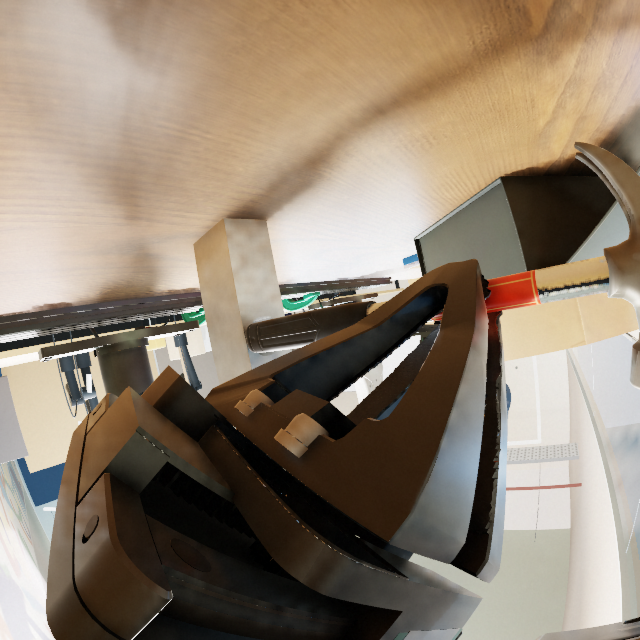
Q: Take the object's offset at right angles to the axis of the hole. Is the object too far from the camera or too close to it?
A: Too close to the camera, by 9.0 mm.
